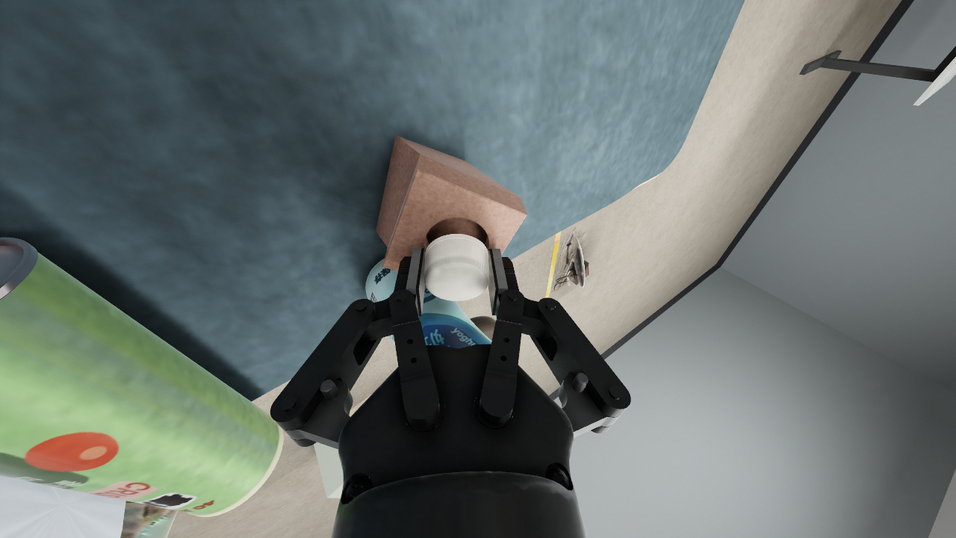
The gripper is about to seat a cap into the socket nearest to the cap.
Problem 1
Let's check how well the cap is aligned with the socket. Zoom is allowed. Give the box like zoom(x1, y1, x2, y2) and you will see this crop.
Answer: zoom(380, 190, 510, 320)
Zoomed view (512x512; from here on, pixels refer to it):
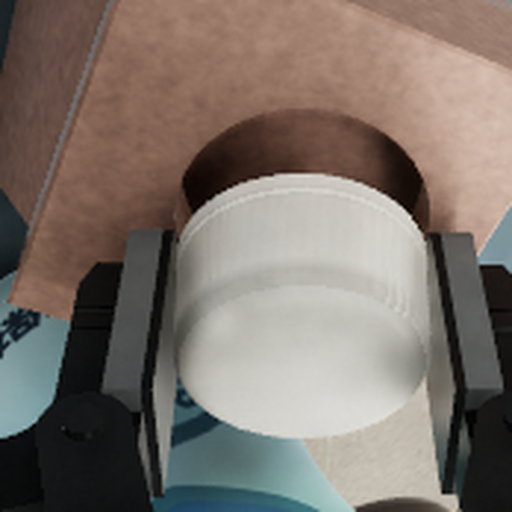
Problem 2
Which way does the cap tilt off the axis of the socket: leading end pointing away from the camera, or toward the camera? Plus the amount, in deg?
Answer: Toward, 10°
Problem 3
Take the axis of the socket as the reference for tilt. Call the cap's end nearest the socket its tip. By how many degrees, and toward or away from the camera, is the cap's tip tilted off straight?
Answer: 10 degrees, toward the camera.
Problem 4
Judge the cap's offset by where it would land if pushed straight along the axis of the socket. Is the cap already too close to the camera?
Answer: No
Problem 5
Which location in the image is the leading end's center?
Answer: (302, 265)
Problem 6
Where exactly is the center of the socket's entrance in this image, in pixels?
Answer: (303, 220)
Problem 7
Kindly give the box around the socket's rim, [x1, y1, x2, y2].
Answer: [175, 109, 429, 317]
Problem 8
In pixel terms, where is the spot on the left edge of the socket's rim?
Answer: (175, 221)
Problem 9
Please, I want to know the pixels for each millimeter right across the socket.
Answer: 6.2
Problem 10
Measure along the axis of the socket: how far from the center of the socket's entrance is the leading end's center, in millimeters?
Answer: 6.1 mm
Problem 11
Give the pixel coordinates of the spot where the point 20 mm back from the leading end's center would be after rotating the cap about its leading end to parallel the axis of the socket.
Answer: (303, 347)
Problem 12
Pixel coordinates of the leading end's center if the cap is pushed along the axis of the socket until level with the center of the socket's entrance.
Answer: (302, 242)
